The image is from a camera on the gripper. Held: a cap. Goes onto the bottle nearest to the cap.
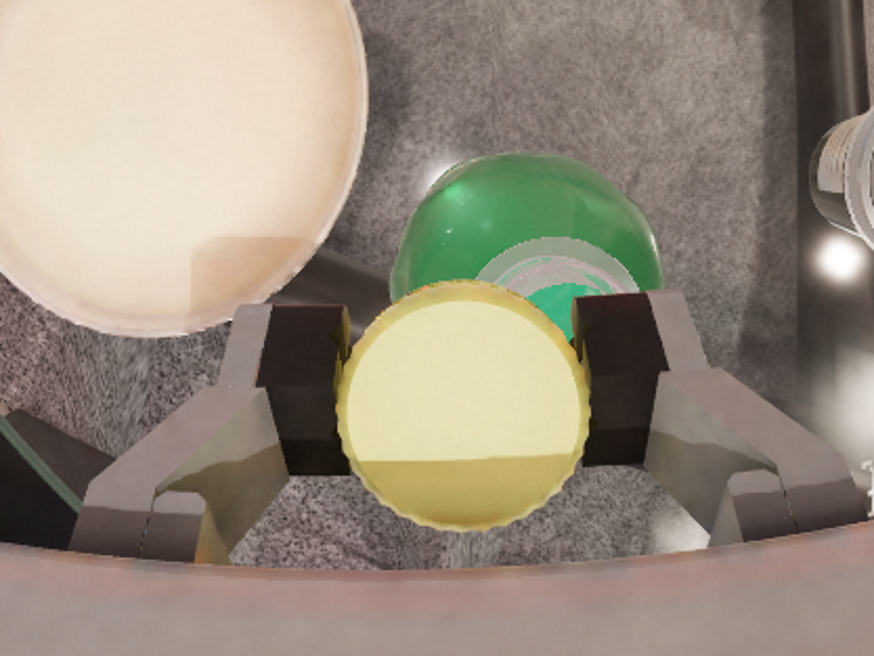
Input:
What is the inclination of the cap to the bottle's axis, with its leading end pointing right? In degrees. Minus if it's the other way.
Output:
+1

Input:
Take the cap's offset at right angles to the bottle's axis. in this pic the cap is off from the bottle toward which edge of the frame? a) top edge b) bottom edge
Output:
b

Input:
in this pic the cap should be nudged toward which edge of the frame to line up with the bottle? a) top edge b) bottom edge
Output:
a

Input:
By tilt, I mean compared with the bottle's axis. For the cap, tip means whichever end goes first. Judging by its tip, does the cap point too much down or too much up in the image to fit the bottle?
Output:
down

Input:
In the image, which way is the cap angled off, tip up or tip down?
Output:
Tip down

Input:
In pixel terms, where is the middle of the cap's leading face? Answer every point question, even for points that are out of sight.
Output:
(463, 390)

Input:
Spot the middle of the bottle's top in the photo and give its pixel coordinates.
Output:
(567, 351)

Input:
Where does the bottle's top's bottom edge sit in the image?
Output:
(566, 429)

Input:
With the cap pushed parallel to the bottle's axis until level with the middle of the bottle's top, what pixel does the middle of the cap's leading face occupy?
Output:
(461, 366)

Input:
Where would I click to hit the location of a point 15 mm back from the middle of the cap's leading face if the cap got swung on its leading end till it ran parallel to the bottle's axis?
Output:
(465, 422)

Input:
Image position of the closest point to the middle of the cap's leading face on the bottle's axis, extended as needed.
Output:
(581, 373)
